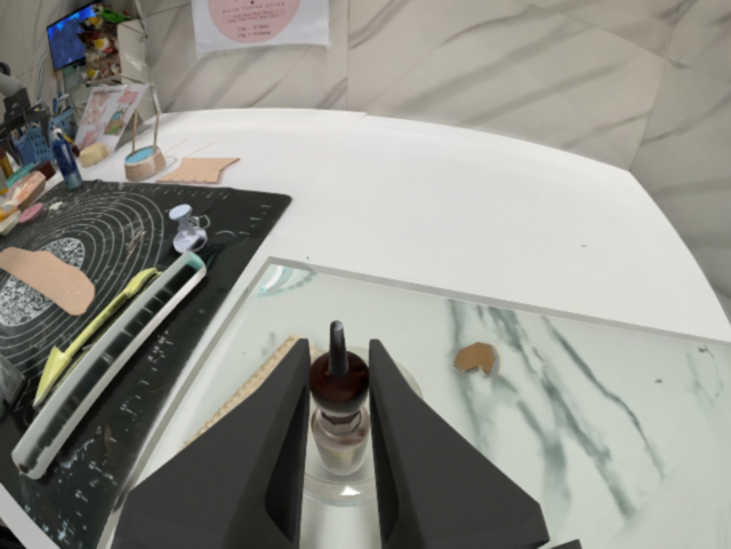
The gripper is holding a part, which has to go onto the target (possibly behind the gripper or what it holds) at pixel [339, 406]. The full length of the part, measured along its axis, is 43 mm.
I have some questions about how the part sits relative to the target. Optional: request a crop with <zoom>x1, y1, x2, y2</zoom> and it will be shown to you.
<zoom>250, 280, 410, 440</zoom>
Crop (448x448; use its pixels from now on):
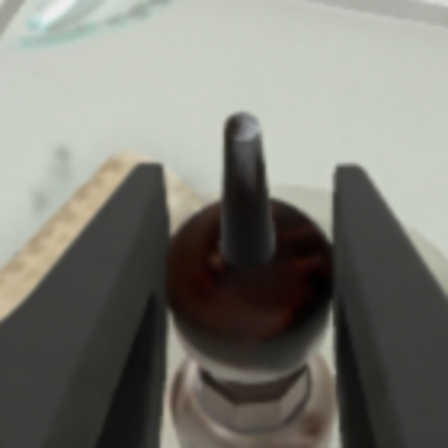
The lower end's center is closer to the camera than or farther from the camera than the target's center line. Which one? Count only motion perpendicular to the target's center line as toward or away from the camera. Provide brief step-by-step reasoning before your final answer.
Lower end at (251, 314), target at (251, 354)
Gap along the axis ≈ 9.8 mm
Pushed straight on, it lands at (253, 344)
Its miss has a component of 10.1 px farther from the camera
Scale that way ≈ 6.5 px/mm
Offset = 10.1 / 6.5 = 1.6 mm
Answer: farther
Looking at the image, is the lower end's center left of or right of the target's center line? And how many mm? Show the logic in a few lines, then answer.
Lower end at (251, 314), target at (251, 354)
Gap along the axis ≈ 9.8 mm
Pushed straight on, it lands at (253, 344)
Its miss has a component of 2.5 px right
Scale that way ≈ 7.24 px/mm
Offset = 2.5 / 7.24 = 0.3 mm
Answer: 0.3 mm right
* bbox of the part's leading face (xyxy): [173, 247, 330, 386]
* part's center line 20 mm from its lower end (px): (247, 241)
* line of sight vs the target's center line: 23°
